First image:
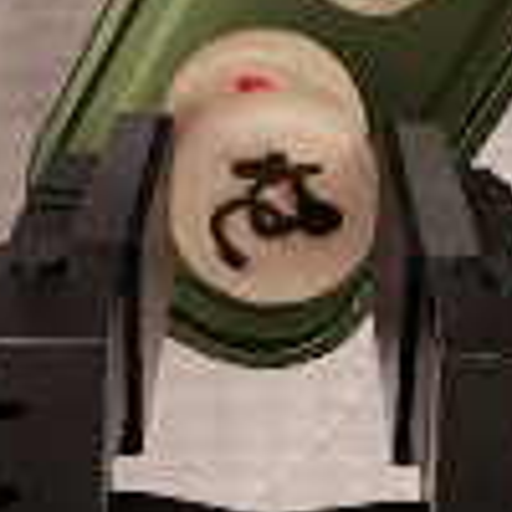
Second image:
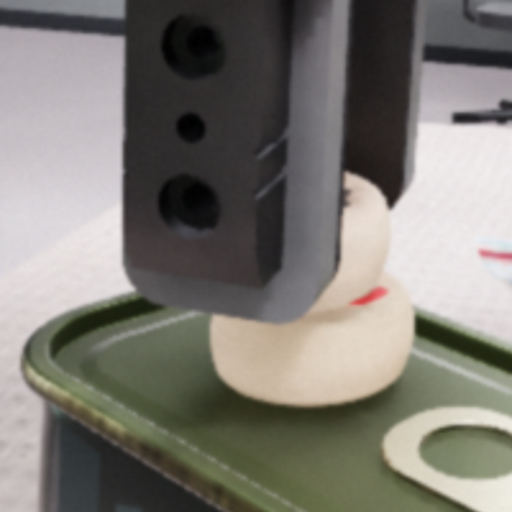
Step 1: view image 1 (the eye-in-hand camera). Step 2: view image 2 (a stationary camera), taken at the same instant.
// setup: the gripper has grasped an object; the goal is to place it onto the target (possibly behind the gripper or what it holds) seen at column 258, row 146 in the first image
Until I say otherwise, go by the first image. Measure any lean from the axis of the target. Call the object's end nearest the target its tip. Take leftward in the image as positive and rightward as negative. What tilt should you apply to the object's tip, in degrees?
-6°

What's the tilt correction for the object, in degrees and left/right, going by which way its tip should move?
6° right

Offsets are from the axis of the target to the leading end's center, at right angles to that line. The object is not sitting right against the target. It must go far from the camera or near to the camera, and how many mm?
Near to the camera, by 2.6 mm.

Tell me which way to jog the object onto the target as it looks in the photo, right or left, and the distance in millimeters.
Left, 3.0 millimeters

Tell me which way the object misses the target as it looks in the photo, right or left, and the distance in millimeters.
Right, 3.0 millimeters

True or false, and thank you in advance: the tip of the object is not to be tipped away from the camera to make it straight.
True
